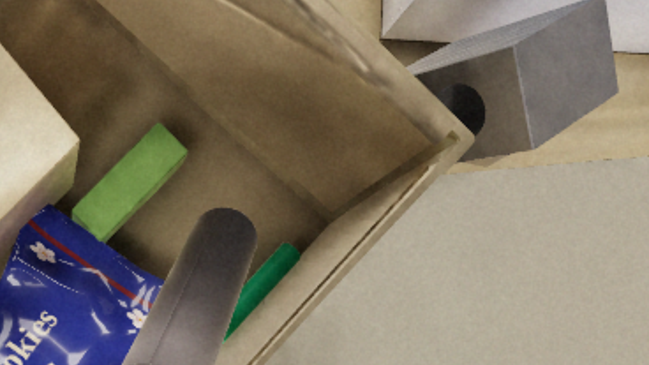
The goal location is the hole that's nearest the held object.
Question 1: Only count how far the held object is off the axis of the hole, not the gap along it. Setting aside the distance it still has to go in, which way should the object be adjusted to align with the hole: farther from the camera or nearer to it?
Farther
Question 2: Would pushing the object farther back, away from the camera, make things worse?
No
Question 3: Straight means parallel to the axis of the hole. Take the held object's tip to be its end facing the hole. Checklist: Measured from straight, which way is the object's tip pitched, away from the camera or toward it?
The tip is pitched 29° away from the camera.
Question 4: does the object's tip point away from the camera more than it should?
yes
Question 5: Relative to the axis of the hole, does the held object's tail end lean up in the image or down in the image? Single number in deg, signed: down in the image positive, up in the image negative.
16
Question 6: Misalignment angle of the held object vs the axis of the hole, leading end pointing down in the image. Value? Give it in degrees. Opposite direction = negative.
-16
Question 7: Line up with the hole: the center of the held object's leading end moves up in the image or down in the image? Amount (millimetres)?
Down, 3.1 mm
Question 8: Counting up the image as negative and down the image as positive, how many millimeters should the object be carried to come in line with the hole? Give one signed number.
+3.1 mm
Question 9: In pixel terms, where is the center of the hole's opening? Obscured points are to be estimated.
[458, 113]
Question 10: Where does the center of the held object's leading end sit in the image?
[224, 237]
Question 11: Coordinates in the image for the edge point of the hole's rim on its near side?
[482, 99]
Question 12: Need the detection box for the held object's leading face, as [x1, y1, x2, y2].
[191, 205, 258, 268]
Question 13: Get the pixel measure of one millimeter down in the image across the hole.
3.5
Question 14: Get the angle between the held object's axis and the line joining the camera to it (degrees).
27°
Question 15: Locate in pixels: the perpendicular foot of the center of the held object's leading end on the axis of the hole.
[211, 261]
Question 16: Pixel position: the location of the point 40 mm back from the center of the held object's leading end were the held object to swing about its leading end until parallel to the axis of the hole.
[88, 318]
